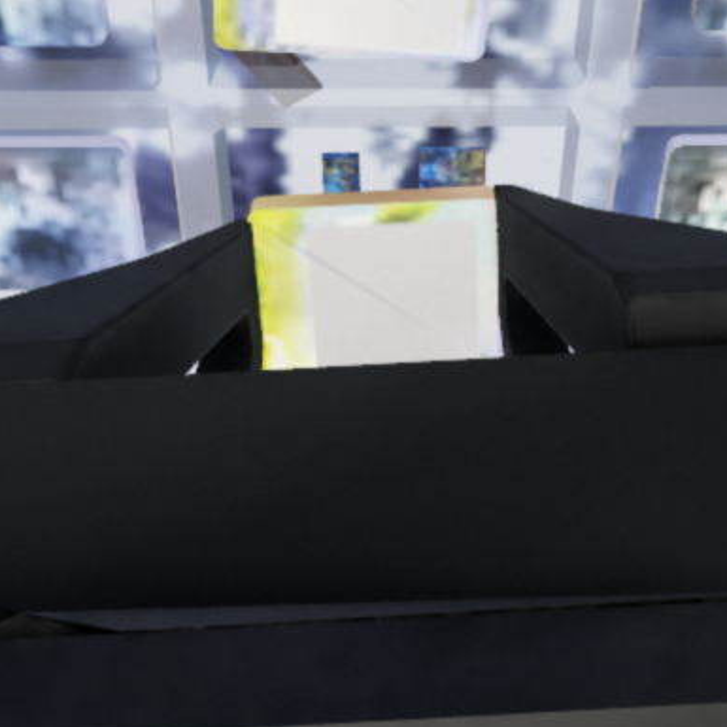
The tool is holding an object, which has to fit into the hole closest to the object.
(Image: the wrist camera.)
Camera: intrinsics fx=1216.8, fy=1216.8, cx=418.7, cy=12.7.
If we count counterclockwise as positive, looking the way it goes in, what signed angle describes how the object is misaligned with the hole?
3°
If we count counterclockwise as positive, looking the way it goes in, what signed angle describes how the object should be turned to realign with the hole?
-3°
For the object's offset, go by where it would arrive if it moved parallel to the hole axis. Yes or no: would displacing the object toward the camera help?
Yes
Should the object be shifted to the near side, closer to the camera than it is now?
Yes
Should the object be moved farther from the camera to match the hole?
No
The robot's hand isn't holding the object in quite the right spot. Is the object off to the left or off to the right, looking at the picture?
It's off to the left.
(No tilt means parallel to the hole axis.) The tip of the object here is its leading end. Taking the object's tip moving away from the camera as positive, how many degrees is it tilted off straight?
16°
